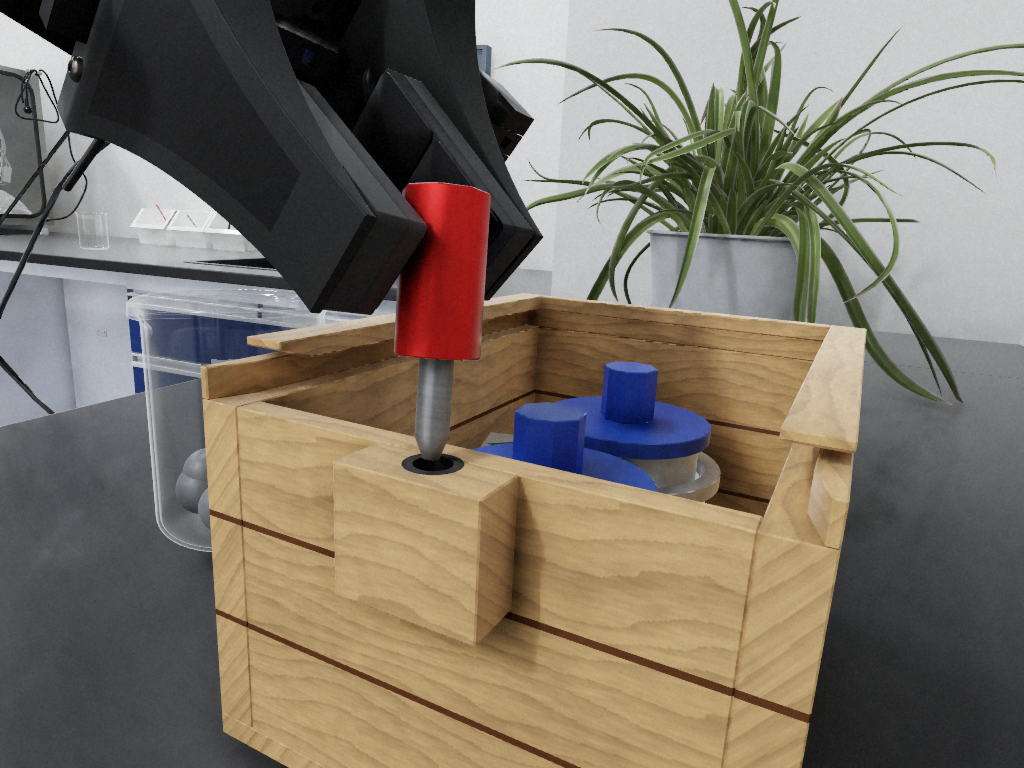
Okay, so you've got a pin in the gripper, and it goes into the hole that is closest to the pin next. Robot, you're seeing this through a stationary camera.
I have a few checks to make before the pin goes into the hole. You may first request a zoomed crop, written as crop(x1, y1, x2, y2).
crop(310, 210, 580, 480)
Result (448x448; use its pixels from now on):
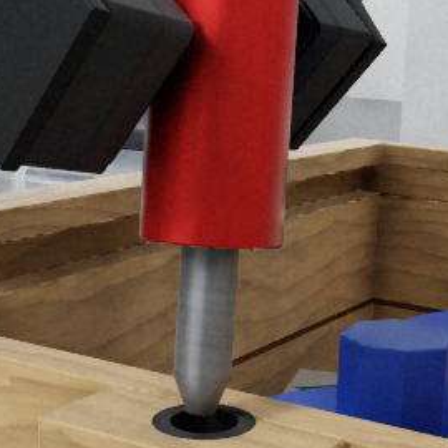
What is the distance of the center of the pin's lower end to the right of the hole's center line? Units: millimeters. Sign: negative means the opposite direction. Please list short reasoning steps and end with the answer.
Leading end at [200, 413], hole at [204, 420]
Gap along the axis ≈ 0.9 mm
Pushed straight in, it lands at [199, 422]
Its miss has a component of 4.3 px to the left
Scale that way ≈ 9.52 px/mm
Offset = 4.3 / 9.52 = 0.5 mm
Answer: -0.5
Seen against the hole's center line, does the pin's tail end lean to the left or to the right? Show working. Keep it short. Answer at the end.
Leading end at [200, 413]
30 mm back along its center line: [217, 127]
If it were straight, that would be at [206, 127]
The difference has a component of 11.1 px to the right
At about 9.97 px/mm, that's 11.1 / 9.97 = 1.1 mm
Its tail end leans asin(1.1 / 30) = 2° that way, so its leading end points to the left
Answer: right
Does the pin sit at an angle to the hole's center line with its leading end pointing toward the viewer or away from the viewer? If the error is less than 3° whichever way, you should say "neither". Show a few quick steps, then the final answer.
If it were straight, the pin would be seen about 70° from end-on
It's seen about 78° from end-on
Its tail end leans 78 - 70 = 8° away from the viewer, so its leading end points toward the viewer
Answer: toward
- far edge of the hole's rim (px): [204, 408]
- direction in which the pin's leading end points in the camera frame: [-0.07, 0.99, 0.09]
